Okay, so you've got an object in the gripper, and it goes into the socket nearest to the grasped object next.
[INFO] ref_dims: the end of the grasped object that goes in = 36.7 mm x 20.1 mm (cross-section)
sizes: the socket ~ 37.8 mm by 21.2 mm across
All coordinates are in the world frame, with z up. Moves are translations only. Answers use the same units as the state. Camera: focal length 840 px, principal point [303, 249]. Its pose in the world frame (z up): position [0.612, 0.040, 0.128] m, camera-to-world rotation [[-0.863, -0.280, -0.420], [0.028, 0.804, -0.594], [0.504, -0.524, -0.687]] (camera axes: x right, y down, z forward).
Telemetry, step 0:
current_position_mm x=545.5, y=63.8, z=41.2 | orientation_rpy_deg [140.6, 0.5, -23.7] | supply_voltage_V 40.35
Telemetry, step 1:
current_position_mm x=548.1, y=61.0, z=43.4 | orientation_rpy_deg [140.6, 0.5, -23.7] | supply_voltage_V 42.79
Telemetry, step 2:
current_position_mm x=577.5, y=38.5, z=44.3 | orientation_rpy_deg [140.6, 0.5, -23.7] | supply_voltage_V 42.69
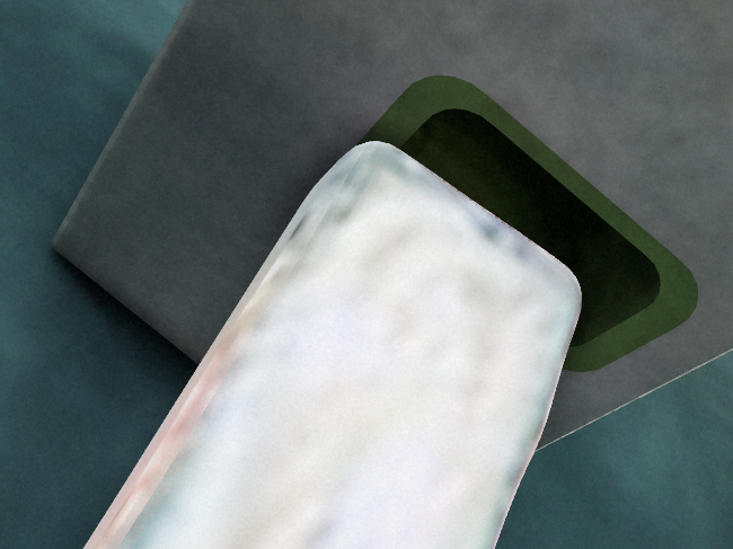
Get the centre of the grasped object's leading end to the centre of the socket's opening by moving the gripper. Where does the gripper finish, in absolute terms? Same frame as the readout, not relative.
x=568.7, y=38.1, z=45.2

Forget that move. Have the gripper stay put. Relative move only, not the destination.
x=0.0, y=0.0, z=0.0

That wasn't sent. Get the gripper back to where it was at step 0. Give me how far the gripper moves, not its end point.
x=-32.0, y=25.3, z=-3.1
